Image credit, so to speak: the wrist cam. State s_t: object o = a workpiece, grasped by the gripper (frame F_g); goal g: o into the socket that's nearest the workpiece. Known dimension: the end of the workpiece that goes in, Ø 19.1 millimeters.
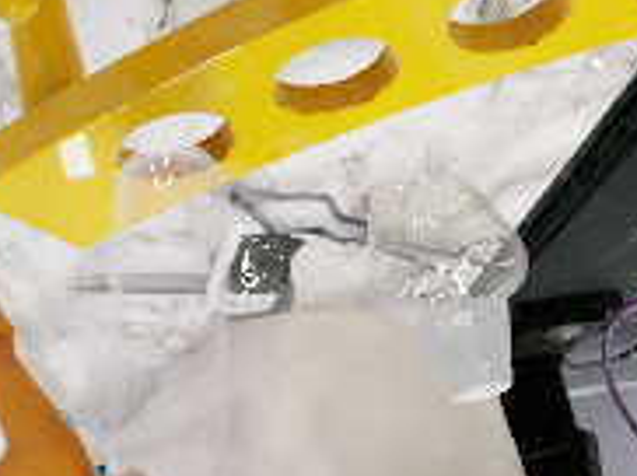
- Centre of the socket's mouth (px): (176, 149)
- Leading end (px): (172, 145)
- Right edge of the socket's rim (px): (236, 135)
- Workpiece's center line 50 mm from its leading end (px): (166, 433)
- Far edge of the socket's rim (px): (184, 178)
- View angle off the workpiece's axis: 70°
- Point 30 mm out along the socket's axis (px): (214, 292)
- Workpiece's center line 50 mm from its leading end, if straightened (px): (242, 416)
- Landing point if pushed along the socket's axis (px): (166, 124)

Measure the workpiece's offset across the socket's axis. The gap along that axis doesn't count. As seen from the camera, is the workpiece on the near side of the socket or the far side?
near

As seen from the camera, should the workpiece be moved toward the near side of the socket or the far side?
far

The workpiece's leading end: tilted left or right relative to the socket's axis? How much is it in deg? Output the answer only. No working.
Right, 15°

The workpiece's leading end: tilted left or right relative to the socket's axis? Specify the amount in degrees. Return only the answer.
Right, 15°

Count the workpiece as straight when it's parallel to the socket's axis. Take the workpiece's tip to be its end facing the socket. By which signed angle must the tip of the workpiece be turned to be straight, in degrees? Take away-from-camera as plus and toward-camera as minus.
+12°

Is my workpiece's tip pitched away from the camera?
No.

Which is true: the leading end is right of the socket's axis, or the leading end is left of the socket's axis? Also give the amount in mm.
Left, 0.5 mm
